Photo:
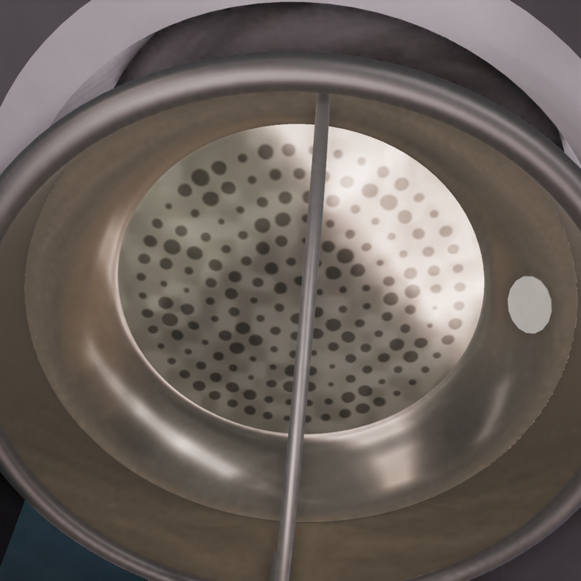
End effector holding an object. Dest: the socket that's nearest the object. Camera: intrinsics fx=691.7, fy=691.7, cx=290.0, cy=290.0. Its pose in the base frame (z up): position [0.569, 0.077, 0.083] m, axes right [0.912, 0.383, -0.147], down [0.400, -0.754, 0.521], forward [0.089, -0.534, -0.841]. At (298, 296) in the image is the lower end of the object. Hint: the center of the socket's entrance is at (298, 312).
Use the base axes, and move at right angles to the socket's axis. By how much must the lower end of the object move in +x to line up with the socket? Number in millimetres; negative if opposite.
0.9

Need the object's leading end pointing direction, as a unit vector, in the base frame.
[-0.10, -0.03, -0.99]

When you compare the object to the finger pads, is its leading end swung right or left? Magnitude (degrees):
Right, 1°

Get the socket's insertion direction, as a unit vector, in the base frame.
[0.00, 0.00, -1.00]

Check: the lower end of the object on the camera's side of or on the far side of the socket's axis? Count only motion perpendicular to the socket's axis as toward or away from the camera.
Camera's side

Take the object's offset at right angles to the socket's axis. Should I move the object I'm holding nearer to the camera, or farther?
I should move it farther.

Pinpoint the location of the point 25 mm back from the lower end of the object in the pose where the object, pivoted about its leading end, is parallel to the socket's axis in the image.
(244, 506)

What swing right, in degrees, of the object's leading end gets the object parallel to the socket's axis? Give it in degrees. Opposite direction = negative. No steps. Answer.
6

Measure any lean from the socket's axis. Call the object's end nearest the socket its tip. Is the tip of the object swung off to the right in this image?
No.

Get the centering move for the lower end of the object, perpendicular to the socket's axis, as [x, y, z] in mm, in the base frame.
[0.9, -3.2, 0.0]

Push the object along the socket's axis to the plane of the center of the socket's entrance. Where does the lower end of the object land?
(302, 284)
